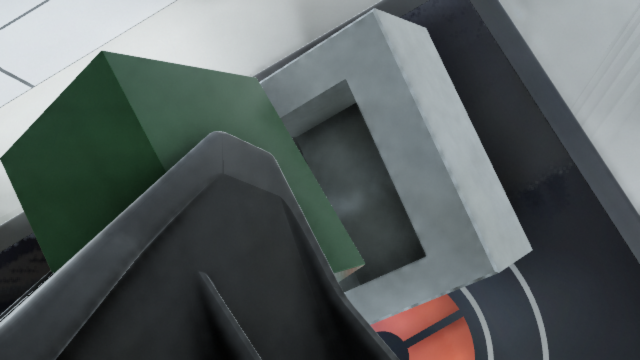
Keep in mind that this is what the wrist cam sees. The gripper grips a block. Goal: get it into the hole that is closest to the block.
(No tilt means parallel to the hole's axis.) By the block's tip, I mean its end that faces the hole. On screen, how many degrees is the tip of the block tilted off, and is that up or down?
2°, down

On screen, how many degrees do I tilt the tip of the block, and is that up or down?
2°, up

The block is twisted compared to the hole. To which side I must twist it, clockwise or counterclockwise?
Clockwise

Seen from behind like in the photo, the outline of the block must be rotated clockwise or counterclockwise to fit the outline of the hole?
clockwise

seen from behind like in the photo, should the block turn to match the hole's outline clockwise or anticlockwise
clockwise
